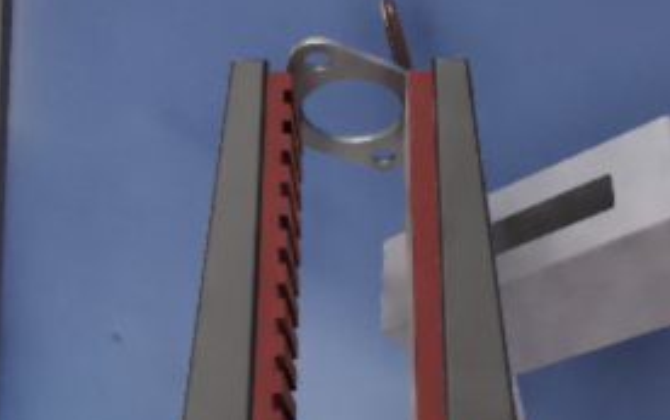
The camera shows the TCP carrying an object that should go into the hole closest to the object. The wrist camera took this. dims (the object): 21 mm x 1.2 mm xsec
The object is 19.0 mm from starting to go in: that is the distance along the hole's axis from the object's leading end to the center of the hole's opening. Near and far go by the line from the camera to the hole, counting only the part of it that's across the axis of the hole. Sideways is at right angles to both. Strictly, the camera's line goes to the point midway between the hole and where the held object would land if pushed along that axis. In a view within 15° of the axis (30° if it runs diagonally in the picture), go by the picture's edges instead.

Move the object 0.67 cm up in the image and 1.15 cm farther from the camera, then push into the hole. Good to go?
No. That move goes the wrong way. Tilt the object's rear end 13° down in the image and 16° farther from the camera, pivoting on its leading end. Move the object 0.67 cm up in the image and 1.15 cm closer to the camera. Then slide it straight in.

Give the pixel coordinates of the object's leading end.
(391, 166)

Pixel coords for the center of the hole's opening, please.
(537, 221)

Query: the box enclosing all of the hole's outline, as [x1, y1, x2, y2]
[467, 172, 615, 266]

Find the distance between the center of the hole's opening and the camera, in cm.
15.2 cm

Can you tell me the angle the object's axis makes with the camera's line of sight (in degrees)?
39°

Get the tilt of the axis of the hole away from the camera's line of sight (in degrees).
46°

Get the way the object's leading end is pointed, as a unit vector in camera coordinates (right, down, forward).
[0.38, 0.57, 0.73]

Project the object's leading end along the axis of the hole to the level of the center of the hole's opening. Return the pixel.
(469, 224)
